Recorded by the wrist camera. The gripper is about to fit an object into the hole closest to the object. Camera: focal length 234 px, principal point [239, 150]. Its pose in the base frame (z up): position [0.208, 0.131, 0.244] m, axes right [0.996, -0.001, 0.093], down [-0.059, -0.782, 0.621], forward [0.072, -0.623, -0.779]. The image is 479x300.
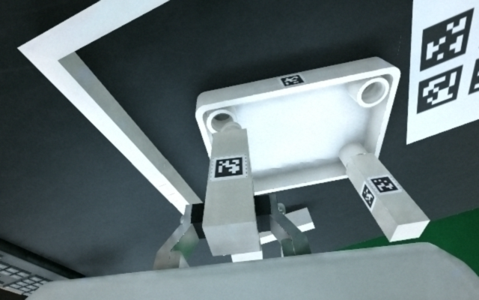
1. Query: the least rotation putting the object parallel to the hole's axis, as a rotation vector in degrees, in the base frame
[3, 4, 0]
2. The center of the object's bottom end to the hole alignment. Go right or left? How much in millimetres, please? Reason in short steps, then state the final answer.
Leading end at [232, 129], hole at [222, 123]
Gap along the axis ≈ 12.6 mm
Pushed straight in, it lands at [231, 123]
Its miss has a component of 8.9 px right
Scale that way ≈ 0.94 px/mm
Offset = 8.9 / 0.94 = 9.5 mm
Answer: 9.5 mm left
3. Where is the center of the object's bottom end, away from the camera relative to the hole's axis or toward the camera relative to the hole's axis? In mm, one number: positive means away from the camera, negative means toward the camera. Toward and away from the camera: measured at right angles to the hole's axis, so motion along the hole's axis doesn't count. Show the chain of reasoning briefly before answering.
Leading end at [232, 129], hole at [222, 123]
Gap along the axis ≈ 12.6 mm
Pushed straight in, it lands at [231, 123]
Its miss has a component of 0.6 px away from the camera
Scale that way ≈ 0.81 px/mm
Offset = 0.6 / 0.81 = 0.7 mm
Answer: +0.7
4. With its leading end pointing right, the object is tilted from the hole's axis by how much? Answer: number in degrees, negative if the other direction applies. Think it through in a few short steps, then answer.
Leading end at [232, 129]
50 mm back along its center line: [232, 160]
If it were straight, that would be at [236, 162]
The difference has a component of 3.7 px left
At about 1.18 px/mm, that's 3.7 / 1.18 = 3.1 mm
Its rear end leans asin(3.1 / 50) = 4° that way, so its leading end points right
Answer: +4
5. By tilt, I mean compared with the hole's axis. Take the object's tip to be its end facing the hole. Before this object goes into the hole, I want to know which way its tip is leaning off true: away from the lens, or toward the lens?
Away from the lens
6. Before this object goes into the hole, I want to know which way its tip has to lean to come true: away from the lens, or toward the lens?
Toward the lens
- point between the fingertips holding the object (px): [232, 204]
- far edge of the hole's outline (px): [223, 132]
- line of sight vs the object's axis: 31 deg
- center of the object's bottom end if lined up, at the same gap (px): [223, 130]
